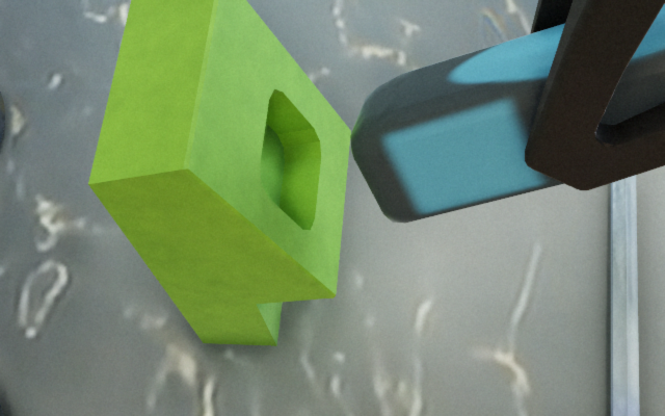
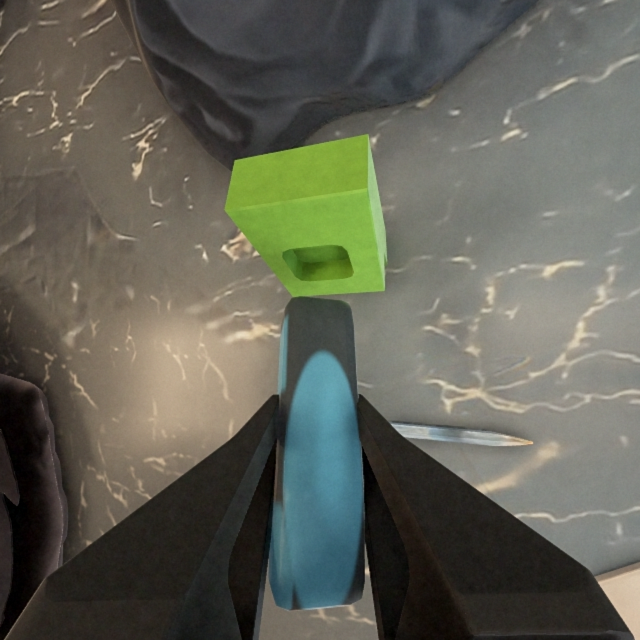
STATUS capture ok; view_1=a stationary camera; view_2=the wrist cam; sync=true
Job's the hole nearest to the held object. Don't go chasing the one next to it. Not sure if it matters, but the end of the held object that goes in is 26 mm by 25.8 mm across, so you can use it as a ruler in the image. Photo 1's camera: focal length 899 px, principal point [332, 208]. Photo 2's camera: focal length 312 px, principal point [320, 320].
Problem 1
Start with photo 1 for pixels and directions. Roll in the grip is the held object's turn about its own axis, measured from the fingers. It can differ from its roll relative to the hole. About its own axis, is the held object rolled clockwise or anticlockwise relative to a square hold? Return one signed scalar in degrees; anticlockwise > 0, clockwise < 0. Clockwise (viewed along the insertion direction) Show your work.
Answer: Across its leading end, its midline runs from [352, 117] to [392, 196]
Square in the fingers, that would run from [350, 123] to [393, 189]
So it's rolled about 11° clockwise
=> -11

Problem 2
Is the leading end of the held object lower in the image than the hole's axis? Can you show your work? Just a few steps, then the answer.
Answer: Leading end at [372, 157], hole at [292, 160]
Gap along the axis ≈ 18.9 mm
Pushed straight in, it lands at [296, 169]
Its miss has a component of 8.6 px toward the bottom of the picture
Scale that way ≈ 4.39 px/mm
Offset = 8.6 / 4.39 = 2.0 mm
=> Yes

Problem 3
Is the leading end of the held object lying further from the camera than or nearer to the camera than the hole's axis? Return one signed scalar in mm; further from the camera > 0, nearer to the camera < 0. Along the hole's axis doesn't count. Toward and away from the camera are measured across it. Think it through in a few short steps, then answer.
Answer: Photo 1: leading end at [372, 157], hole at [292, 160]
Photo 2: leading end at [315, 308], hole at [319, 265]
Let g be the gap along the axis, d the offset away from photo 1's camera, and s the offset downward in photo 1
s ≈ 2.0 mm
In photo 1 it looks 17.5 mm out along the axis: 0.9 g + 0.45 d = 17.5
In photo 2 it looks -0.3 mm across the axis (right is positive): 0.76 d - 0.65 s = -0.3
Solving: g = 18.8 mm, d = 1.3 mm
=> 1.3

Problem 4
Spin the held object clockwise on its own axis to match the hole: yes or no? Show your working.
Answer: Across its leading end, its midline runs from [352, 117] to [392, 196]
Matched to the hole, that would run from [349, 134] to [393, 179]
So it's rolled about 27° clockwise
=> No
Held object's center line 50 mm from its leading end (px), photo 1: [600, 94]
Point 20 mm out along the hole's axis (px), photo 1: [373, 148]
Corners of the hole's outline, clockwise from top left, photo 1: [271, 79], [323, 138], [312, 238], [256, 186]
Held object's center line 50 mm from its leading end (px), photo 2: [315, 439]
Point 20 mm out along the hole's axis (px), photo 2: [316, 308]
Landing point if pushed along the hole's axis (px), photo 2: [318, 267]

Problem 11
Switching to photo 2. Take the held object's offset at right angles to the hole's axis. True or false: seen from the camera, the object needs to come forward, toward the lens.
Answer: True

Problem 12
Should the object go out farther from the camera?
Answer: No
